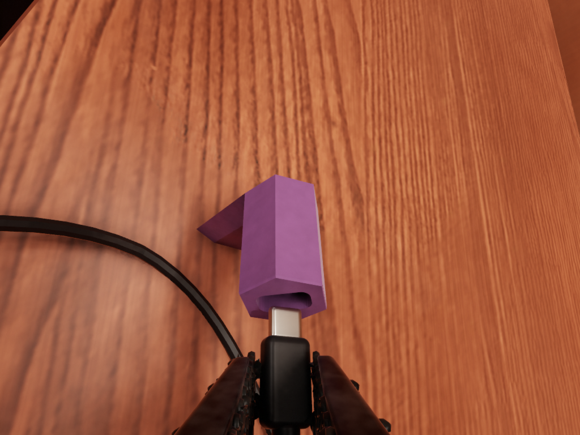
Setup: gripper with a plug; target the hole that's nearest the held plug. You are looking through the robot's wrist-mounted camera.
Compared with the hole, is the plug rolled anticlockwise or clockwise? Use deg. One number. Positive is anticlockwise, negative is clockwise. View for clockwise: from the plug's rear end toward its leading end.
-34
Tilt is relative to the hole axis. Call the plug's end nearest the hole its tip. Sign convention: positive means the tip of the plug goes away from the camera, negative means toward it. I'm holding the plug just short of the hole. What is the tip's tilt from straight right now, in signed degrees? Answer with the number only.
-13
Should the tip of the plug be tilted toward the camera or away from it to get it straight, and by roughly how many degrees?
Away from the camera, 13°
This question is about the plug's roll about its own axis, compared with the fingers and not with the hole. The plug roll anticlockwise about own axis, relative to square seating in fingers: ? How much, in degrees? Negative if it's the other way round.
-25
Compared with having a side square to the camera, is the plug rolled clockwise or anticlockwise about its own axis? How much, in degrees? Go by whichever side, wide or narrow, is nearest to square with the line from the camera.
24 degrees clockwise
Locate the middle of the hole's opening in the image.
[284, 302]
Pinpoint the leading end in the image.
[285, 307]
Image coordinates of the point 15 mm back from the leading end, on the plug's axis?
[285, 373]
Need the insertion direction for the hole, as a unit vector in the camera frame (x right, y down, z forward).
[-0.03, -0.76, 0.65]
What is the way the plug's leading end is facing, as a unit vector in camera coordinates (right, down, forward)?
[-0.01, -0.88, 0.47]
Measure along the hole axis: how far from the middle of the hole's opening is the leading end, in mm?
1 mm
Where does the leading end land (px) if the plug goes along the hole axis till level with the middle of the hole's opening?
[285, 302]
